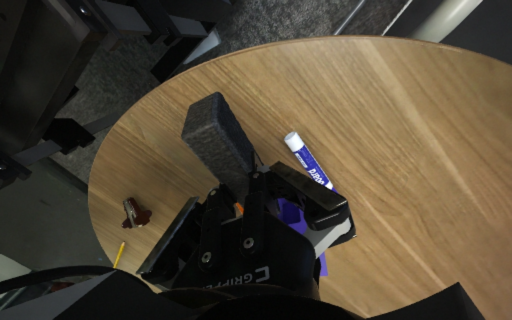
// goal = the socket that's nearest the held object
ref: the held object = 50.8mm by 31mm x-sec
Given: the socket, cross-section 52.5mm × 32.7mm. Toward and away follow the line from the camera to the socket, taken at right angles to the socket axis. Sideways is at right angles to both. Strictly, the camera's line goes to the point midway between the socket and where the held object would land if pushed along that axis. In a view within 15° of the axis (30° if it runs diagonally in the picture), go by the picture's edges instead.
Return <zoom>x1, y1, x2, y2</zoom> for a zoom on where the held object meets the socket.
<zoom>140, 70, 360, 290</zoom>
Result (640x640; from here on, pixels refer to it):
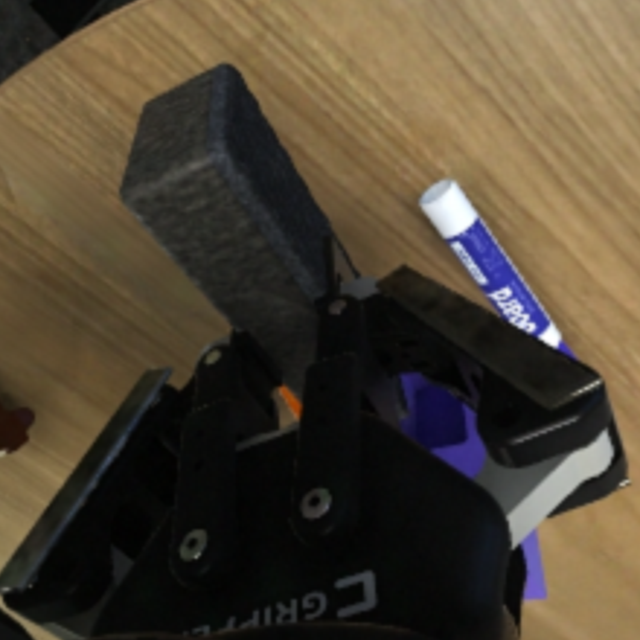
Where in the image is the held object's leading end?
(363, 378)
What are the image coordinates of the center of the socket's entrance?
(423, 391)
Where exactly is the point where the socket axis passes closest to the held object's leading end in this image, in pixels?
(399, 355)
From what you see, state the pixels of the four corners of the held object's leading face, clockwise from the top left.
(323, 344), (387, 318), (412, 418), (337, 445)
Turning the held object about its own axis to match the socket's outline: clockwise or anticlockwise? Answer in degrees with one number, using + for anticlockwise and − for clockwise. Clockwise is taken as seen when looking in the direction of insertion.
-9.9
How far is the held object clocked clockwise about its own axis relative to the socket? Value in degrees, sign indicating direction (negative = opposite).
-9.9
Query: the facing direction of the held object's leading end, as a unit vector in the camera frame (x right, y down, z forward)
[0.41, 0.66, 0.63]
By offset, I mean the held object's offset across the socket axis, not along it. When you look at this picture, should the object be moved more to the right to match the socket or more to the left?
right
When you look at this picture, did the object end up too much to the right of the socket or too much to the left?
left
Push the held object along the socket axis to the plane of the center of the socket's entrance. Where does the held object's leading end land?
(389, 412)
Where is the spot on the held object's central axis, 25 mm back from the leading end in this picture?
(337, 341)
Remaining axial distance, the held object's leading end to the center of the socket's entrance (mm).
28 mm
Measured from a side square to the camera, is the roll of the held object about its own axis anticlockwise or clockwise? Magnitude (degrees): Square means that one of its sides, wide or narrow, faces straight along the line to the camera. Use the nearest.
19.8 degrees clockwise
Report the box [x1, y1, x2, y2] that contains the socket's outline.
[385, 332, 469, 457]
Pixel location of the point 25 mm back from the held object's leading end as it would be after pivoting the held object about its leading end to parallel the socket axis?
(336, 342)
